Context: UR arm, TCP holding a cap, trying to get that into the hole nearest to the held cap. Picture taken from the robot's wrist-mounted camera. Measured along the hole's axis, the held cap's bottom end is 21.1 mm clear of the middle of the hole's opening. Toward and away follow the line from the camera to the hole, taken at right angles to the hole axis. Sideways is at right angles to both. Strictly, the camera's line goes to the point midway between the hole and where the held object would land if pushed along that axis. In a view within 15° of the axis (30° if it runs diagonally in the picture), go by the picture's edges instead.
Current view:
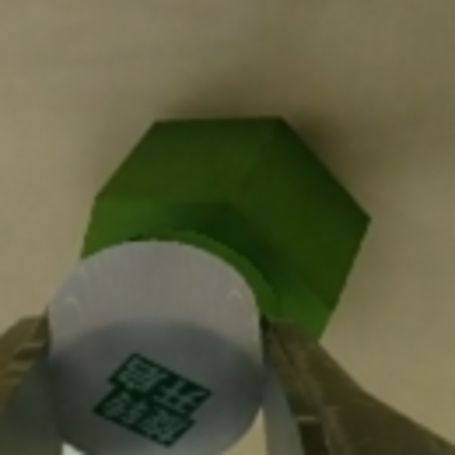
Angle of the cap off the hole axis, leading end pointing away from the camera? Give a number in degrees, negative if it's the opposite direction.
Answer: +9

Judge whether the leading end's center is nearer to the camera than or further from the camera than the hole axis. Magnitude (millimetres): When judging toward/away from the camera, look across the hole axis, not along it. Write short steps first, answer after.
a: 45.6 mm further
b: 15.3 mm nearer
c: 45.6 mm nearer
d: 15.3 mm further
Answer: Leading end at (153, 321), hole at (192, 305)
Gap along the axis ≈ 21.1 mm
Pushed straight in, it lands at (205, 235)
Its miss has a component of 66.3 px nearer to the camera
Scale that way ≈ 4.33 px/mm
Offset = 66.3 / 4.33 = 15.3 mm
=> b

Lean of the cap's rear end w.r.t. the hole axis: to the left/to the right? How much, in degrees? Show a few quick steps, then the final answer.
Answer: Leading end at (153, 321)
10 mm back along its center line: (152, 372)
If it were straight, that would be at (124, 369)
The difference has a component of 26.2 px to the right
At about 7.38 px/mm, that's 26.2 / 7.38 = 3.6 mm
Its rear end leans asin(3.6 / 10) = 21° that way, so its leading end points to the left
=> 21° right

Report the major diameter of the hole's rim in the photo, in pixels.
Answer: 187

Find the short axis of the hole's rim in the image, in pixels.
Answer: 129

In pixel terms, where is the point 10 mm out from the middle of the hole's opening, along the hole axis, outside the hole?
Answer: (170, 345)

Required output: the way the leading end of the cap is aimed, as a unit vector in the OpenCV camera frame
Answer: [-0.02, -0.55, 0.84]
